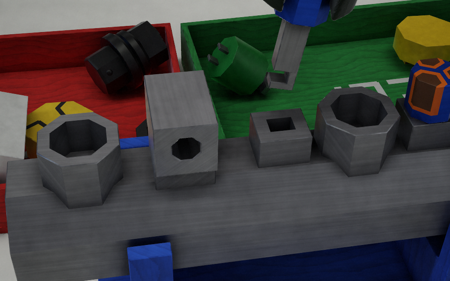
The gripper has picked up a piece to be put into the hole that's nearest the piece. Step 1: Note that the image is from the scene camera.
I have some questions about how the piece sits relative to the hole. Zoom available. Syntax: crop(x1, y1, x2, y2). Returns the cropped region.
crop(160, 0, 340, 180)
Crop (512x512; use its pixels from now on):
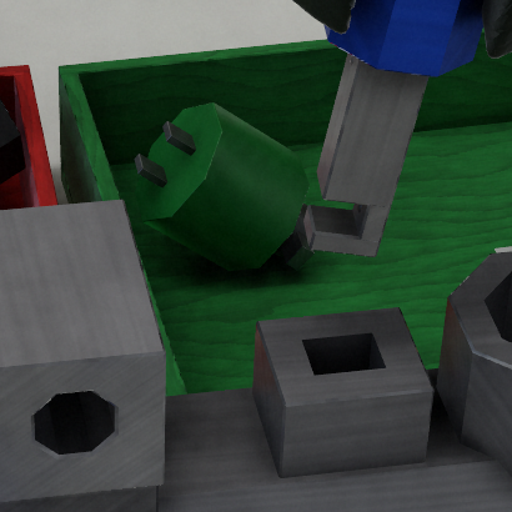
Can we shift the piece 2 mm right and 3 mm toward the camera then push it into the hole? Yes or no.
No. Swing the piece's back end 9 degrees left and 4 degrees toward the camera, pivoting on its lower end. Turn it 7 degrees counterclockwise, as seen from its back end. Then make that move, and guide it straight in.
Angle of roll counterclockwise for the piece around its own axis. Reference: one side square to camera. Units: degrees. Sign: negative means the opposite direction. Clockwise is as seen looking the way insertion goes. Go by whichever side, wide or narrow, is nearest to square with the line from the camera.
+16
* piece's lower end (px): [339, 240]
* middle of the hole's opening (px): [343, 353]
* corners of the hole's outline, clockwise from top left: [301, 339], [372, 332], [386, 368], [314, 375]
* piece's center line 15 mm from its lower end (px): [370, 128]
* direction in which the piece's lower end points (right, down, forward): [-0.18, 0.78, 0.60]
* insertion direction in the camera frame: [-0.02, 0.76, 0.65]
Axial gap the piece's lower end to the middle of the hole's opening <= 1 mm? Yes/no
no
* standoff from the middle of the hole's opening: 14 mm
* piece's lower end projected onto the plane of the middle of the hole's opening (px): [331, 337]
